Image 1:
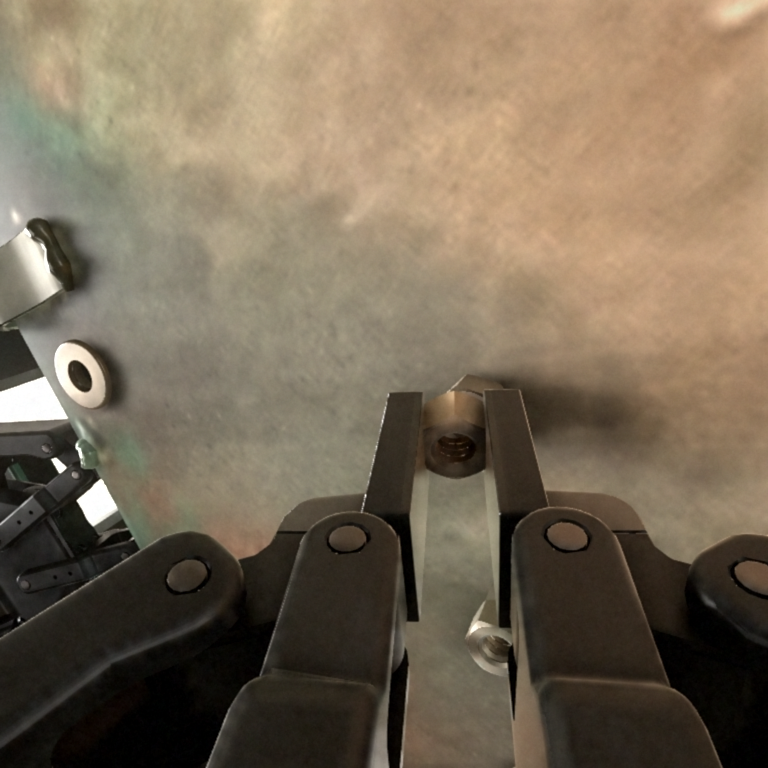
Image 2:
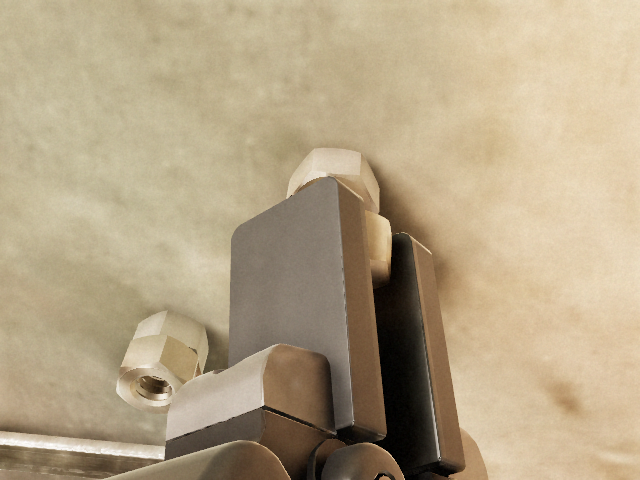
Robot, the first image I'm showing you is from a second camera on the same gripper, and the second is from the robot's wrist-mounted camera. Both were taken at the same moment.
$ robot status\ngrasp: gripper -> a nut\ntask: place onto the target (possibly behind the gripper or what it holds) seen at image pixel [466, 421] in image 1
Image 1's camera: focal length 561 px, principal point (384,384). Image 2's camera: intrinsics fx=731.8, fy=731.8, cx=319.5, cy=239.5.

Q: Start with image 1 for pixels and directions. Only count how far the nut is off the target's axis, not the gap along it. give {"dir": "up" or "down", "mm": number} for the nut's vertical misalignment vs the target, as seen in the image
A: {"dir": "up", "mm": 3.4}
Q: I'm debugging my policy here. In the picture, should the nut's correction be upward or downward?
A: Downward
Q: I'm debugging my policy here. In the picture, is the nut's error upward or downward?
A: Upward
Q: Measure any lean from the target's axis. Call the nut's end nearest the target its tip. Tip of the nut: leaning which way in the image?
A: Left
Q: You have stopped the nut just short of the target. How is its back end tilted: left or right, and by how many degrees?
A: Right, 18°
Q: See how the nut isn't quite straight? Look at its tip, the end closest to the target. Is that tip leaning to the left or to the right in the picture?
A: Left
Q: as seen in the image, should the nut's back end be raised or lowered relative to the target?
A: it should be raised.
